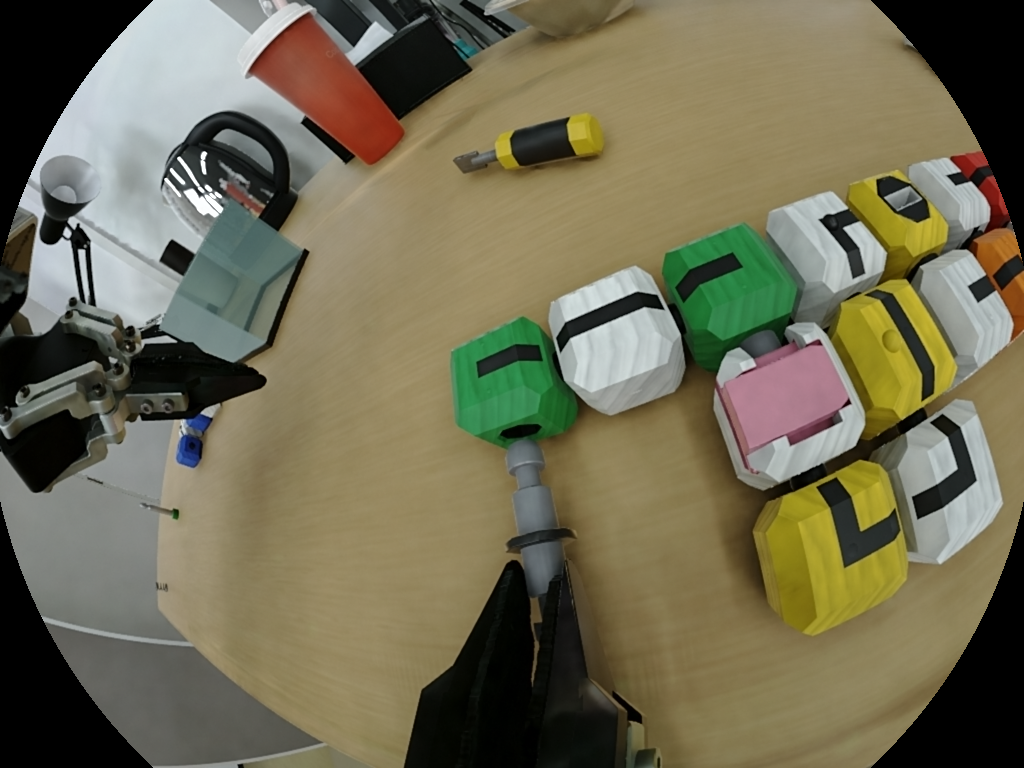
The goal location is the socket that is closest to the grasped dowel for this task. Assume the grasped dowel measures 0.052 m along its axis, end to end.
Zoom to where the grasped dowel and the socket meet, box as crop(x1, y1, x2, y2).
crop(420, 400, 630, 610)
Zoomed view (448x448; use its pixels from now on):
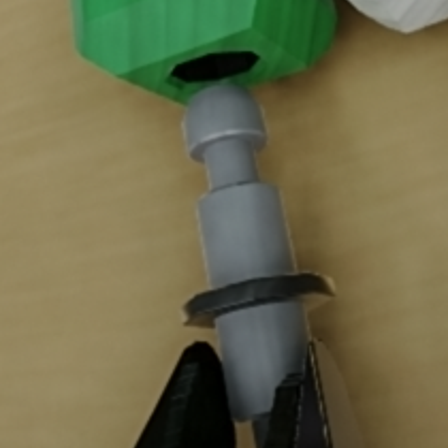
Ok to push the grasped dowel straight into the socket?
No. Swing the grasped dowel's tail end 8 deg away from the camera, pivoting on its leading end. Then slide it straight in.
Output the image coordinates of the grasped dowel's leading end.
x=218, y=96
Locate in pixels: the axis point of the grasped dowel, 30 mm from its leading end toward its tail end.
x=264, y=336
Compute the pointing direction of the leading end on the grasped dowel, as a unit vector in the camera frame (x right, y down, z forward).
[-0.15, -0.81, 0.57]
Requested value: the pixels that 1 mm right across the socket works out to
8.0
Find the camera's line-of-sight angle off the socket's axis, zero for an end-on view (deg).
71 deg
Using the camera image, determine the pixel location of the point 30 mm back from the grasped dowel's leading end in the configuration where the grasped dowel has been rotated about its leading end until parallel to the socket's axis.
x=264, y=338
